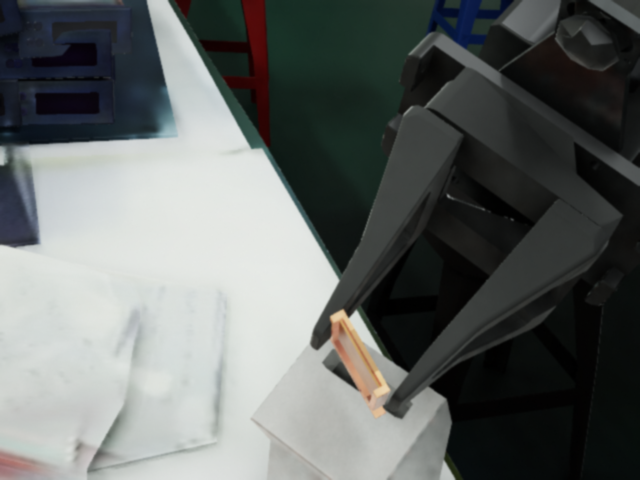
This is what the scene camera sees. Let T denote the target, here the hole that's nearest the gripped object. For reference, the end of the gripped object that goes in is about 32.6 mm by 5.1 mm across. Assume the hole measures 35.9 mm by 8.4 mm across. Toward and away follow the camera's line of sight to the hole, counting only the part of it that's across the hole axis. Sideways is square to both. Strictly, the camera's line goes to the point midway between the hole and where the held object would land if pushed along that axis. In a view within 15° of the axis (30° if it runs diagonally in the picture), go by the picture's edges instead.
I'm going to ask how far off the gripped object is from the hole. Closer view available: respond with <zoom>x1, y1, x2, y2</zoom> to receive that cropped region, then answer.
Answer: <zoom>300, 290, 450, 440</zoom>
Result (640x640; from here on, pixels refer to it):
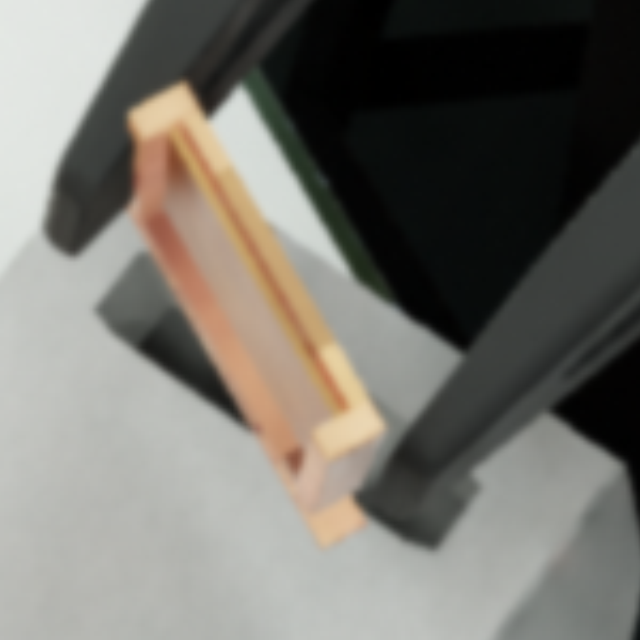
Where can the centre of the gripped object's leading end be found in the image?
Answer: [240, 357]
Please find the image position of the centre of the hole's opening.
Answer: [285, 395]
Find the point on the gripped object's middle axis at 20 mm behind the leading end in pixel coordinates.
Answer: [248, 310]
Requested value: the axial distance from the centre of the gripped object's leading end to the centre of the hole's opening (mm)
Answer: 16
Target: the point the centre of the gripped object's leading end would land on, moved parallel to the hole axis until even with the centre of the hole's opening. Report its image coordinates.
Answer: [269, 417]
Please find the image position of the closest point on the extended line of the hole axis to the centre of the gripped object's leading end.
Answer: [256, 334]
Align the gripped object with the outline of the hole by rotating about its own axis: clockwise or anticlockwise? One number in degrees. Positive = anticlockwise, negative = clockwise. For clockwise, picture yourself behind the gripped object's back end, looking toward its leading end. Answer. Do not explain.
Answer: +23
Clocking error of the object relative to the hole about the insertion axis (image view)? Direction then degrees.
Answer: CW 23 deg
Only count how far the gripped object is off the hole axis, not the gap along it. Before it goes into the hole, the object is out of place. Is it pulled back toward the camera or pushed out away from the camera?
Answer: Pulled back
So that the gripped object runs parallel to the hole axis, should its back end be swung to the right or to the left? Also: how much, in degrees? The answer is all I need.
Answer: 6 degrees left
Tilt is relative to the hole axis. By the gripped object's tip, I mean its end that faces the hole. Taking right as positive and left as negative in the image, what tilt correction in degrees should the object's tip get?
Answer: 6°
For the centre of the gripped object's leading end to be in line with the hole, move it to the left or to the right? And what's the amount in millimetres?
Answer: 2 mm right
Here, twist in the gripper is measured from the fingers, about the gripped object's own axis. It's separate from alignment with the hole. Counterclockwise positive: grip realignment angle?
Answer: +22°
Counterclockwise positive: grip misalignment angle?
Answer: -22°
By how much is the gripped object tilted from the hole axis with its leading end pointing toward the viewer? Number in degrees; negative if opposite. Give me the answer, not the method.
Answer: -11
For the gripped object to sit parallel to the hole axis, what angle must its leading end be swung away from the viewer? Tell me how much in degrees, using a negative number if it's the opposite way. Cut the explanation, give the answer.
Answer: -11
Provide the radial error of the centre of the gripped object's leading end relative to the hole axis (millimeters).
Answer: 2
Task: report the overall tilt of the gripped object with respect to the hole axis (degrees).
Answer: 13
